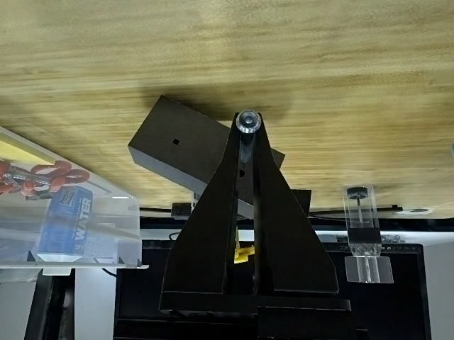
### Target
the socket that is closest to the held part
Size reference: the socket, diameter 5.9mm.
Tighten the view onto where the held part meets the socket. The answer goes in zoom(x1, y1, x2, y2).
zoom(190, 100, 290, 200)
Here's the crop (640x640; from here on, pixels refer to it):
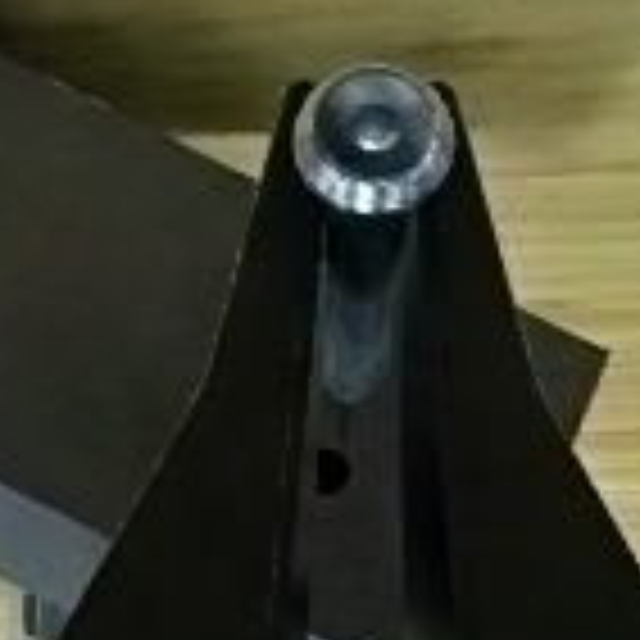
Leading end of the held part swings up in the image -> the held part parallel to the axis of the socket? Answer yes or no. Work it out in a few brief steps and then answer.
Leading end at (342, 442)
50 mm back along its center line: (356, 309)
If it were straight, that would be at (464, 259)
The difference has a component of 52.1 px down in the image
At about 10.13 px/mm, that's 52.1 / 10.13 = 5.1 mm
Its back end leans asin(5.1 / 50) = 6° that way, so its leading end points up in the image
=> No
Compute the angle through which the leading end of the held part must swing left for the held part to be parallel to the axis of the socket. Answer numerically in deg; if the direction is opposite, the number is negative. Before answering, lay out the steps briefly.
Leading end at (342, 442)
50 mm back along its center line: (356, 309)
If it were straight, that would be at (464, 259)
The difference has a component of 106.6 px left
At about 10.81 px/mm, that's 106.6 / 10.81 = 9.9 mm
Its back end leans asin(9.9 / 50) = 11° that way, so its leading end points right
=> 11
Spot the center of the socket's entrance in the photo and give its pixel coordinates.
(326, 471)
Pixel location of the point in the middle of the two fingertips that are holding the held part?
(374, 133)
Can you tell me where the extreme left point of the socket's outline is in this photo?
(302, 469)
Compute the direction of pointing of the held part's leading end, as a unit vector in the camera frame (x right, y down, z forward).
[0.03, 0.23, 0.97]
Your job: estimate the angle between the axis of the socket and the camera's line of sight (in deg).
22 degrees
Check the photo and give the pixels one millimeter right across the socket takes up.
8.0
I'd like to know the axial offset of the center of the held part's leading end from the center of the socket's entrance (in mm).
11.2 mm
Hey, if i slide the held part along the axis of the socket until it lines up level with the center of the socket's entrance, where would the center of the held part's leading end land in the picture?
(322, 472)
